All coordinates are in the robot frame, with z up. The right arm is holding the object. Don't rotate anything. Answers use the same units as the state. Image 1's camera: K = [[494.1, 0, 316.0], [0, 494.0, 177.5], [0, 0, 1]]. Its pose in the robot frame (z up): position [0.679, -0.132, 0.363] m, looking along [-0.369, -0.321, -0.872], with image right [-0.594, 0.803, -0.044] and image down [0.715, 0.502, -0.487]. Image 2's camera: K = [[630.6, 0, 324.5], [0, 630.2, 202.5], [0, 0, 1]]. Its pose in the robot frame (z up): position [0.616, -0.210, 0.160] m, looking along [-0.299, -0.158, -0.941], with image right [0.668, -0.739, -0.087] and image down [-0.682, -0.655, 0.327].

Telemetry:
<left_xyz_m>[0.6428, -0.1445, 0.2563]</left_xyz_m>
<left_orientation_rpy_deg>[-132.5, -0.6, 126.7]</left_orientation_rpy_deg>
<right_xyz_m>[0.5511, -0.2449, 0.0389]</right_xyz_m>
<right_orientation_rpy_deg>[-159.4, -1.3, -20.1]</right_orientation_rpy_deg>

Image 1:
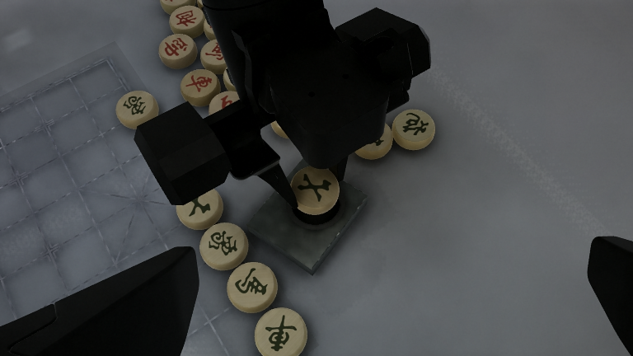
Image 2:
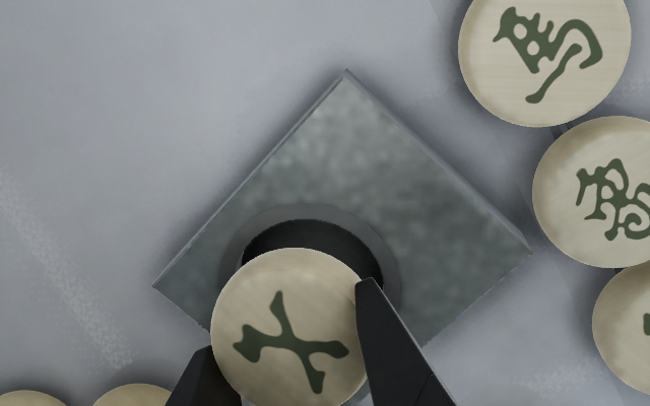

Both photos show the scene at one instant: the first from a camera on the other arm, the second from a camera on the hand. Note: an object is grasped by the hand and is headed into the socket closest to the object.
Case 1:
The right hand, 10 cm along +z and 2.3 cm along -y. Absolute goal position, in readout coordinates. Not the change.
[0.5511, -0.2679, 0.1389]

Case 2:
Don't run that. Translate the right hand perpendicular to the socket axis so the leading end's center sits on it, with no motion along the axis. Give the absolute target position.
[0.5497, -0.2457, 0.0389]
